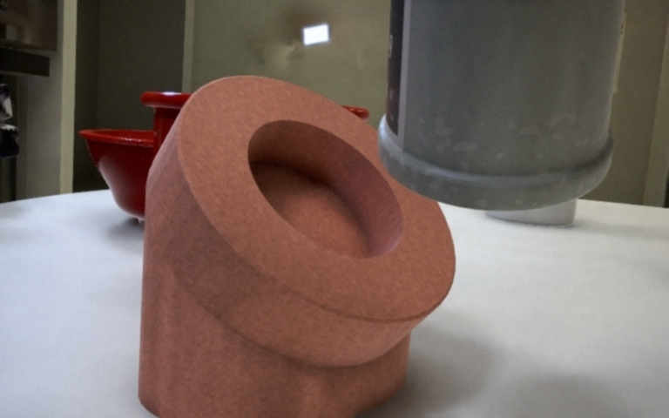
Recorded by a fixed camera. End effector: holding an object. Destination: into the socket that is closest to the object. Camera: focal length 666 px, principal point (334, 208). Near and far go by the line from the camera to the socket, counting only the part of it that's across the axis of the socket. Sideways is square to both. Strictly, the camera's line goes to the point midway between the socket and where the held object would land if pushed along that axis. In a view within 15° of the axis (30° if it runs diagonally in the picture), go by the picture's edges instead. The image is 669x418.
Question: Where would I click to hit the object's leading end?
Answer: (490, 153)

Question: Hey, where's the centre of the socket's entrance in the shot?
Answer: (329, 184)

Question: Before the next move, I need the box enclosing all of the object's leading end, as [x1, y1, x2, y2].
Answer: [378, 106, 609, 214]

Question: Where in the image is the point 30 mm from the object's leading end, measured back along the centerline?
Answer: (502, 6)

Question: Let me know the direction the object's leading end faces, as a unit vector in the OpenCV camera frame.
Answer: [0.05, 0.84, 0.54]

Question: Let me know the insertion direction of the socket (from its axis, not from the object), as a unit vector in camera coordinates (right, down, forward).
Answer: [-0.52, 0.63, 0.57]

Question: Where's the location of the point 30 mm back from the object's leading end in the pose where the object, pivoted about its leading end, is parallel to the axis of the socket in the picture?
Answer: (600, 38)

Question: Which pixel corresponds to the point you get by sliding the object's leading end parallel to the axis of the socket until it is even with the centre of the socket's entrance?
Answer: (365, 282)

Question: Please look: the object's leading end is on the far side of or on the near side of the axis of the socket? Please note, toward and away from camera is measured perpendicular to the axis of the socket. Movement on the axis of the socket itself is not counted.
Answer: near side

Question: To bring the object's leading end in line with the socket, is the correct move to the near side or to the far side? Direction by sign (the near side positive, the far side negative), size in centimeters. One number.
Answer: -2.22

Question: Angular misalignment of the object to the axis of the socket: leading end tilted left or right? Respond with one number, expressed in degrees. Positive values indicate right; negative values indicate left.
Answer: 34.6

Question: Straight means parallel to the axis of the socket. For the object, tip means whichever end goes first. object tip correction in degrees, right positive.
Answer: -34.6
